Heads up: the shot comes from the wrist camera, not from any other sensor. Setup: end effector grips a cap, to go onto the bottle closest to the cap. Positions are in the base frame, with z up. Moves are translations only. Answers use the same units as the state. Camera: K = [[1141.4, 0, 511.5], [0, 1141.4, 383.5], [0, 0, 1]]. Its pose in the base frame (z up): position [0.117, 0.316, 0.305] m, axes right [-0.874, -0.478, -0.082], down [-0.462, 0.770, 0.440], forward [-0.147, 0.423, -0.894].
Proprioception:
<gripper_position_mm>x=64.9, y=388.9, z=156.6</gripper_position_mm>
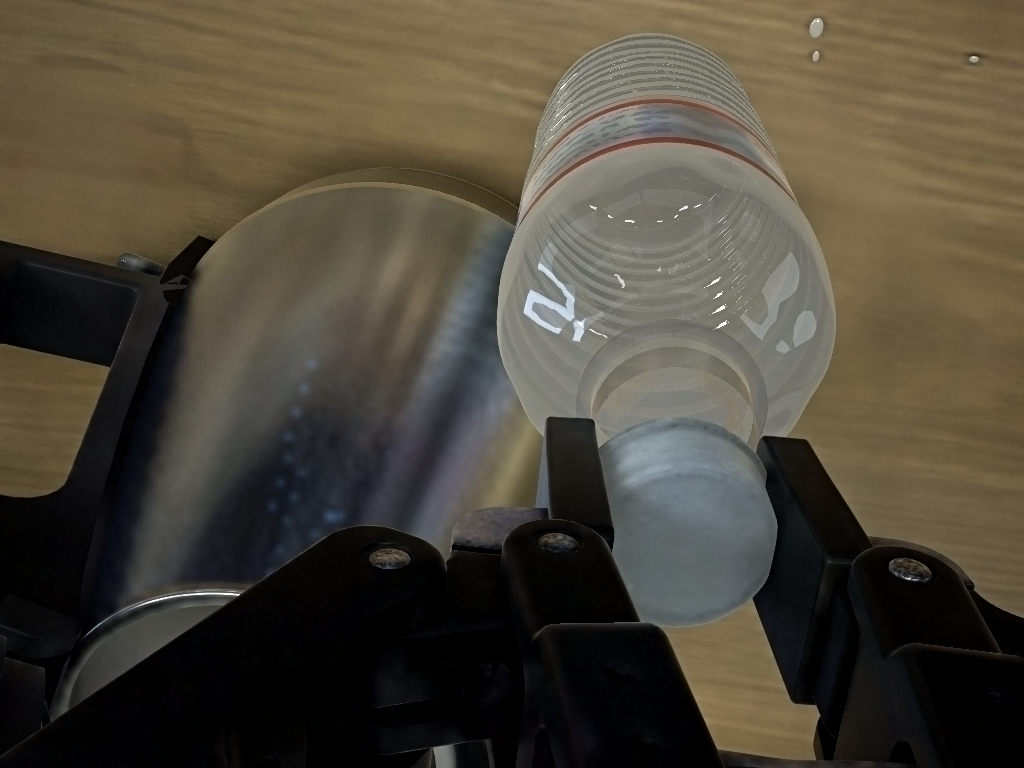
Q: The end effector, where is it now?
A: x=64.9, y=388.9, z=156.6

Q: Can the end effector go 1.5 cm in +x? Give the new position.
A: x=79.9, y=388.9, z=156.6
